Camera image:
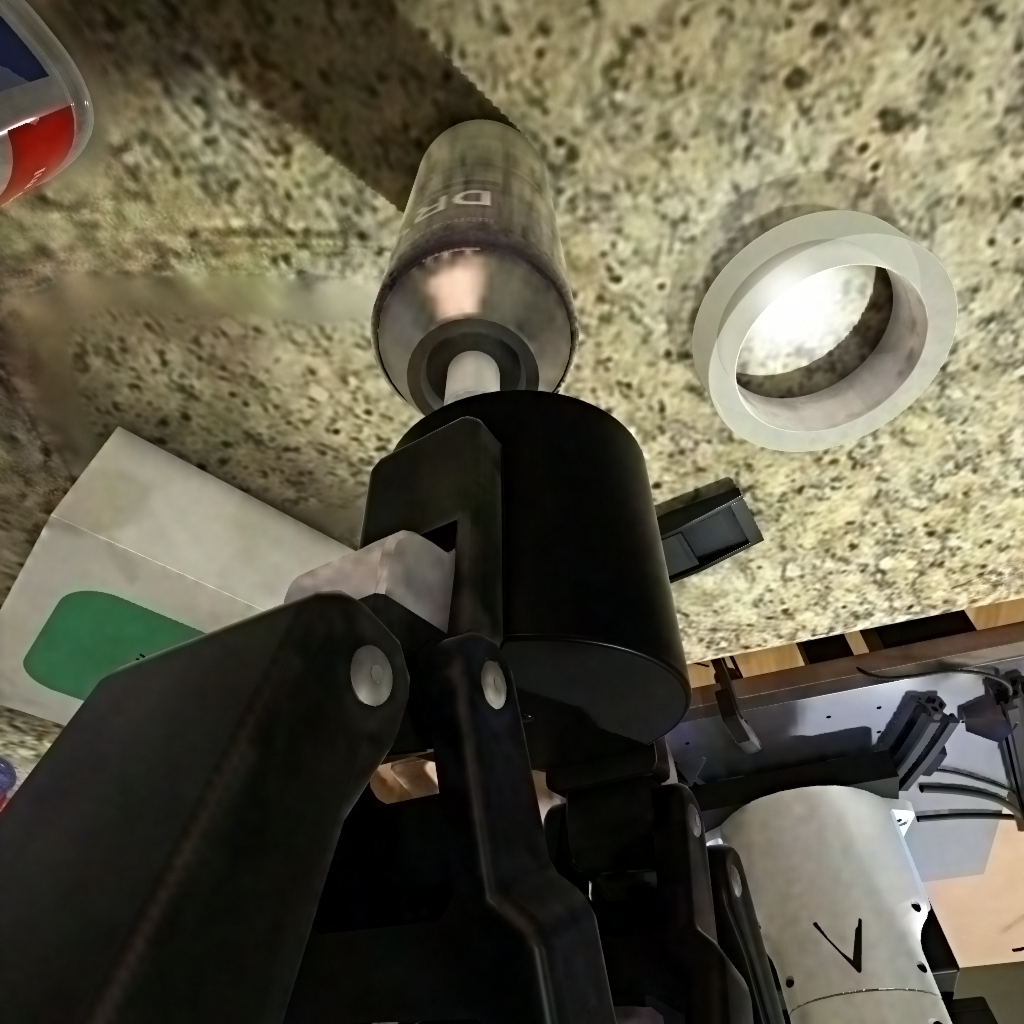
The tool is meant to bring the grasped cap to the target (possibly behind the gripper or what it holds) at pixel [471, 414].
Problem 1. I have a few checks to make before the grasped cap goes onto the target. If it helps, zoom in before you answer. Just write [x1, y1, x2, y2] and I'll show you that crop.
[300, 370, 730, 800]
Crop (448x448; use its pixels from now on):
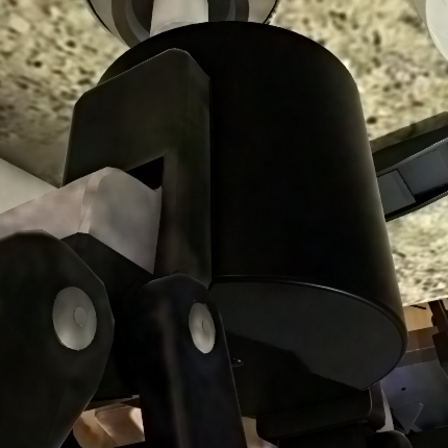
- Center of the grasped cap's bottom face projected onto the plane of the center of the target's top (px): (223, 73)
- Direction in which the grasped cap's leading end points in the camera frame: [-0.03, -0.78, 0.63]

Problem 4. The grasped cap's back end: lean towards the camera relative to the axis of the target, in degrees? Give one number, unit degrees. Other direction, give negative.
-10

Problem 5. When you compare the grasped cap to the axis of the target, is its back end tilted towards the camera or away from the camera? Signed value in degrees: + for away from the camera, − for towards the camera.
10
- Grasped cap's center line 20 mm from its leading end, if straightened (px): (228, 197)

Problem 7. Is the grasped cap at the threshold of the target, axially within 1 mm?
No
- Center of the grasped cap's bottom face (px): (225, 123)
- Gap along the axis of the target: 16.6 mm
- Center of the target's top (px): (178, 46)

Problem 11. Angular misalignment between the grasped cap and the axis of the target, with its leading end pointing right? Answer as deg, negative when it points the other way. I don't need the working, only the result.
-1

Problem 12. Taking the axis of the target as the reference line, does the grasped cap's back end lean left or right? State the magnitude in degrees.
1° right

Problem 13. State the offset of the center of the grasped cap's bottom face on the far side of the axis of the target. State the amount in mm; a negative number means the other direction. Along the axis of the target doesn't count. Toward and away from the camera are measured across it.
6.6

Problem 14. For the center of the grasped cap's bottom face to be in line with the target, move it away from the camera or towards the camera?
Towards
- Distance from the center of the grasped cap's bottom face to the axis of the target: 11.4 mm
